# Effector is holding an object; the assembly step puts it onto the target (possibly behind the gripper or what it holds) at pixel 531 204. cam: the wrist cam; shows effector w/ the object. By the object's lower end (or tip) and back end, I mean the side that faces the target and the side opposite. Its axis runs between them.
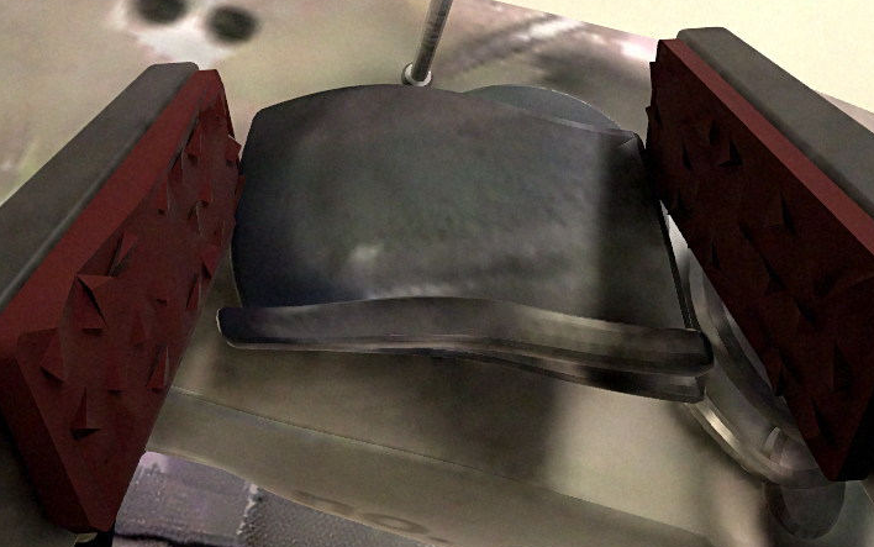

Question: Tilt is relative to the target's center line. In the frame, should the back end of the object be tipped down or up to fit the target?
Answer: down

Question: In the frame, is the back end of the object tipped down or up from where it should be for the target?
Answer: up

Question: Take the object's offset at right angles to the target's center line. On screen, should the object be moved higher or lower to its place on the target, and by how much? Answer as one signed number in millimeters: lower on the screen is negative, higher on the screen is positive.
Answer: +7.4 mm

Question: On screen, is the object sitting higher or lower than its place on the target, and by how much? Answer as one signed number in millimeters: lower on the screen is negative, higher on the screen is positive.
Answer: -7.4 mm

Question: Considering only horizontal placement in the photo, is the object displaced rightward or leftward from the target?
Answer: It's displaced leftward.

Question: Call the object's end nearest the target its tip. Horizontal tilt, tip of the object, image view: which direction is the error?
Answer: Right

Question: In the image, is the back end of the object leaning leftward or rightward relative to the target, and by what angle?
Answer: Leftward, 12°

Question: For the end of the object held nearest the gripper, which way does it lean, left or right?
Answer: left
